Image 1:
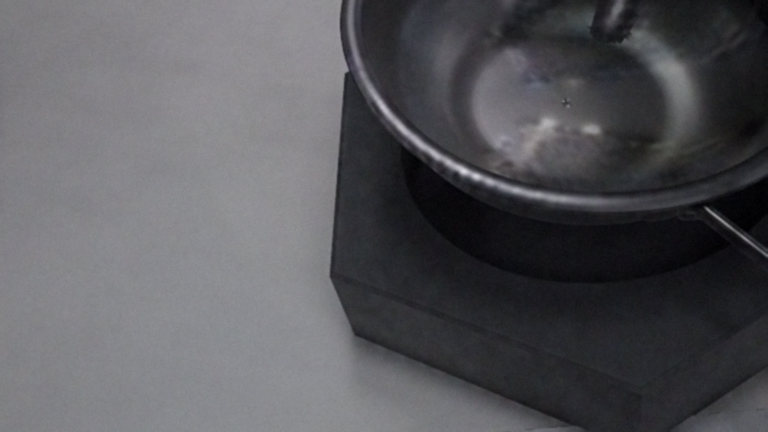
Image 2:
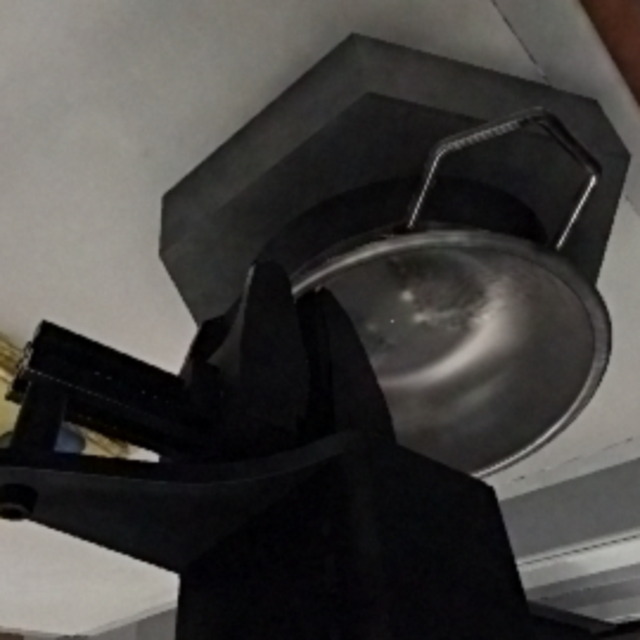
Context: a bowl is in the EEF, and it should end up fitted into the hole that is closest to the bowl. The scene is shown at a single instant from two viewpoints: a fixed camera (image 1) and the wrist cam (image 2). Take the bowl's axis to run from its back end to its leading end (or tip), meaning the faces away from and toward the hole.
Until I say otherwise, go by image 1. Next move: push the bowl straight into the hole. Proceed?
No. Swing the bowl's back end 9° left and 6° away from the camera, pivoting on its leading end. Shift the bowl 4 mm right and 3 mm toward the camera. Then slide it straight in.
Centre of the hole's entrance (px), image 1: (586, 128)
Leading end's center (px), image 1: (567, 104)
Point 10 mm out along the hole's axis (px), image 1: (585, 95)
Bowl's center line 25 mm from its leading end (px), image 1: (581, 23)
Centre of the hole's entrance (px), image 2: (393, 294)
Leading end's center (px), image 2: (393, 317)
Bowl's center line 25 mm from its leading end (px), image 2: (411, 380)
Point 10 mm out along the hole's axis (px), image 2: (399, 321)
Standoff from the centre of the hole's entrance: 5 mm
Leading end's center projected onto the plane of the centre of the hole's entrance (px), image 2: (390, 305)
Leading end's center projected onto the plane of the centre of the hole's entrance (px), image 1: (567, 119)

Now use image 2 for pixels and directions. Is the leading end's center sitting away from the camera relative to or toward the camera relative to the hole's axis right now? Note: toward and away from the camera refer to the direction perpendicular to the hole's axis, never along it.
Away

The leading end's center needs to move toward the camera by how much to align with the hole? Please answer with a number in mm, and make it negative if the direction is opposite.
5
